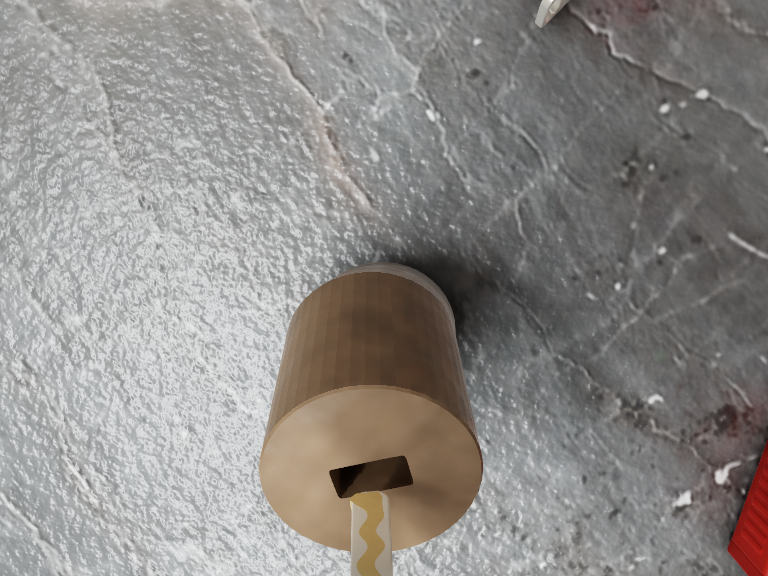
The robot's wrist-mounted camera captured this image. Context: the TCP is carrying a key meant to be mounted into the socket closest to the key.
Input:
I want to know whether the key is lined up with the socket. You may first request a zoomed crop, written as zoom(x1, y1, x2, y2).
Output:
zoom(280, 396, 460, 576)
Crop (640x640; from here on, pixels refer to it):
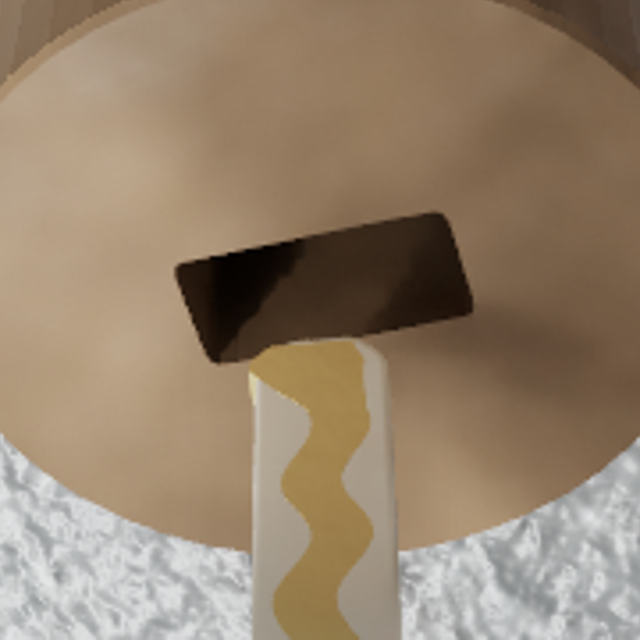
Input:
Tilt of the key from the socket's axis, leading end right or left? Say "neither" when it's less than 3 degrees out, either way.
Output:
neither
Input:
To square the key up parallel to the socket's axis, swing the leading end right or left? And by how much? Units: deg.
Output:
1 degree right
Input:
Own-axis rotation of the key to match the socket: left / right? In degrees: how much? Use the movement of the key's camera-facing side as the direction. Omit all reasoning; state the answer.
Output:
10 degrees left
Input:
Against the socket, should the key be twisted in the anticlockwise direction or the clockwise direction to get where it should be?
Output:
anticlockwise
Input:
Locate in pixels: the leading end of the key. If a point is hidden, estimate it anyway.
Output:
(317, 352)
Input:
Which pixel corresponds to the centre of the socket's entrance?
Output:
(325, 289)
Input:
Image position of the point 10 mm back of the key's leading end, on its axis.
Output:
(320, 506)
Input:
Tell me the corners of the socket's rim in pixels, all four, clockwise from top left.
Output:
(169, 263), (445, 208), (478, 314), (210, 367)
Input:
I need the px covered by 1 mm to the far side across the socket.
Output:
13.6
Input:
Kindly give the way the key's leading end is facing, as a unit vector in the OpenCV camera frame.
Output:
[-0.03, -0.47, 0.88]
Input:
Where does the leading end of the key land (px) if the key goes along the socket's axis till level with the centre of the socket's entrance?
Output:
(318, 289)
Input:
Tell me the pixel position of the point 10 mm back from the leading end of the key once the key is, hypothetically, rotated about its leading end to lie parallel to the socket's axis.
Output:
(317, 507)
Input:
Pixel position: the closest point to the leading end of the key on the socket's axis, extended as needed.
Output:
(325, 352)
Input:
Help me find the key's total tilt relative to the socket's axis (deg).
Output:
1
